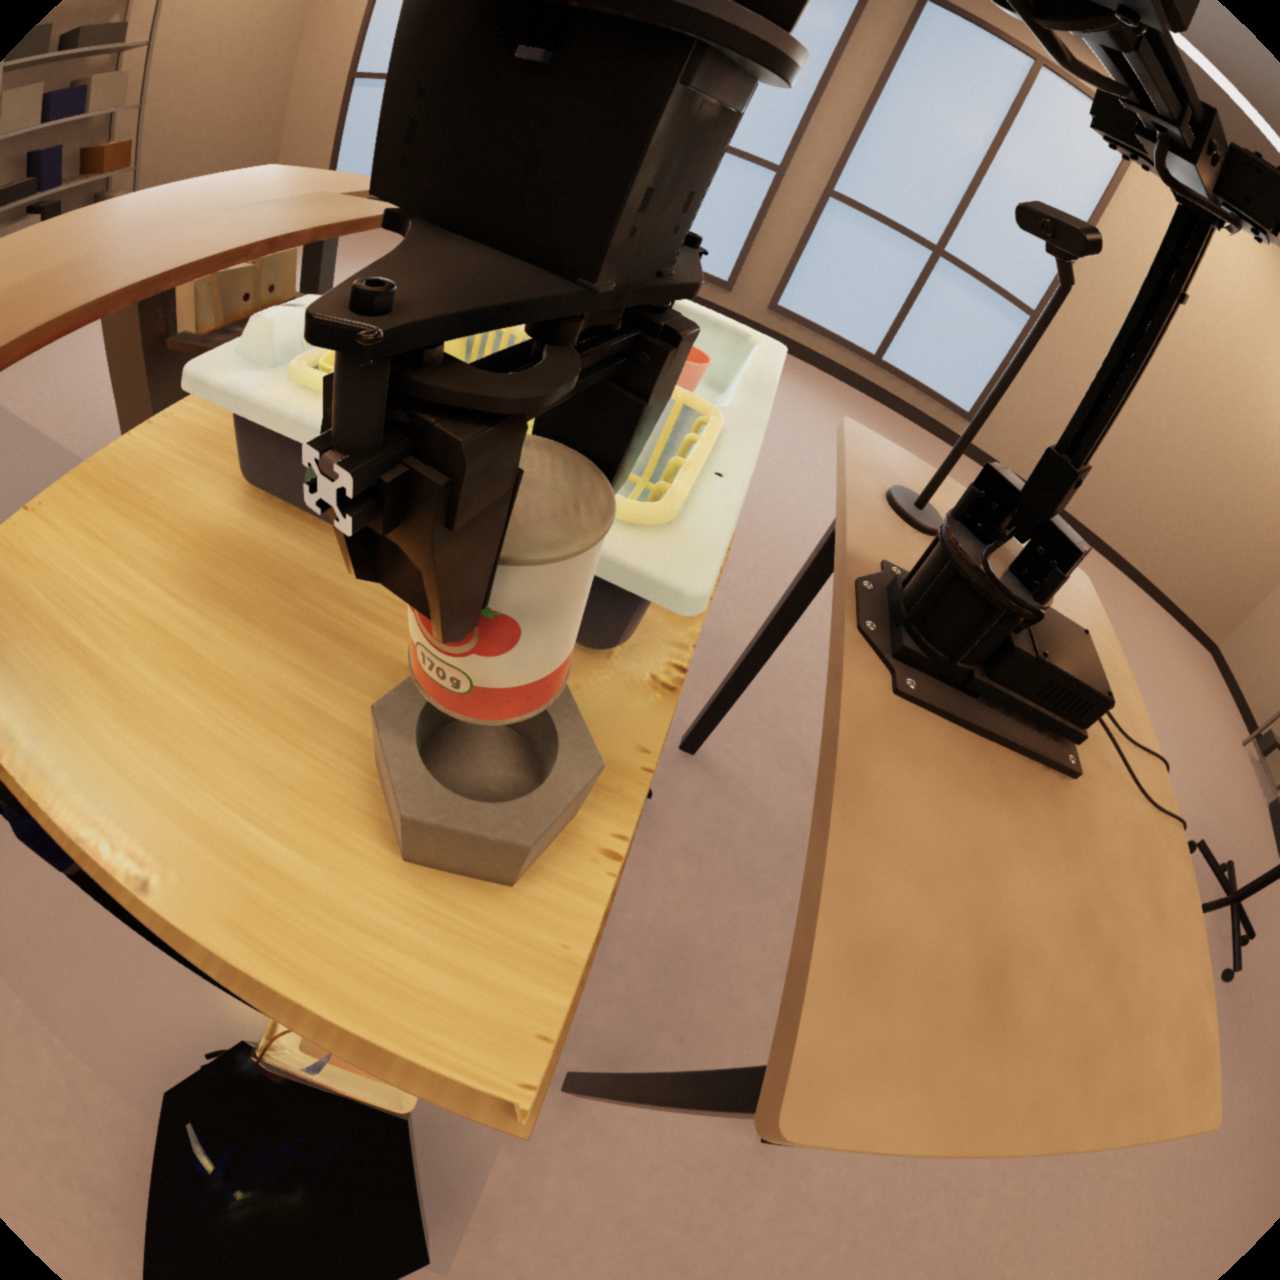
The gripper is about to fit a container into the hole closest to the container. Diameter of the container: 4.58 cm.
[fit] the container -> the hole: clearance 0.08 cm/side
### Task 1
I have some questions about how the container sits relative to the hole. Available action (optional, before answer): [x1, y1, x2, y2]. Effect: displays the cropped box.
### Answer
[300, 510, 660, 870]
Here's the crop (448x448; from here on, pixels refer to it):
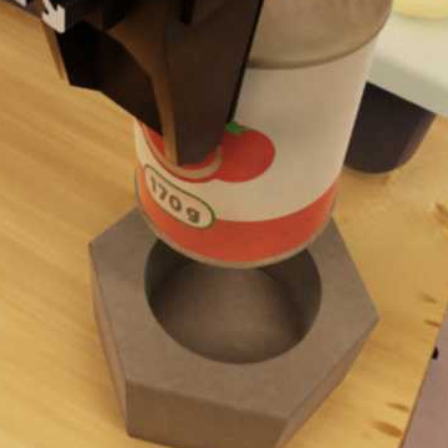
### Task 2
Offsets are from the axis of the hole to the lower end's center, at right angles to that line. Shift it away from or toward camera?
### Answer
Toward
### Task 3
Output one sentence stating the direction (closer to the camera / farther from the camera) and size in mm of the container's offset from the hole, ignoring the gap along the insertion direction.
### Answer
The container is 3.0 mm farther from the camera.
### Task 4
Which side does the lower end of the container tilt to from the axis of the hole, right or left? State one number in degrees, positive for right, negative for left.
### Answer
4
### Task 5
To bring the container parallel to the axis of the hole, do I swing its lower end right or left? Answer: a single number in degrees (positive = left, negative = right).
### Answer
4
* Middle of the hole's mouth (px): (233, 281)
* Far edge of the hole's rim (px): (248, 210)
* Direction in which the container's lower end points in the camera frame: [-0.26, 0.63, 0.73]
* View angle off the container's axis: 38°
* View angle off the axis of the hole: 31°
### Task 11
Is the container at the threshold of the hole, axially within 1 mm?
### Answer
No
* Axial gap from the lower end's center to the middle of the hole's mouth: 37.0 mm
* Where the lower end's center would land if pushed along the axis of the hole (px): (218, 268)
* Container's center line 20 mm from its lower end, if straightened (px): (249, 122)
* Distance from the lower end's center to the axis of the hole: 5.6 mm
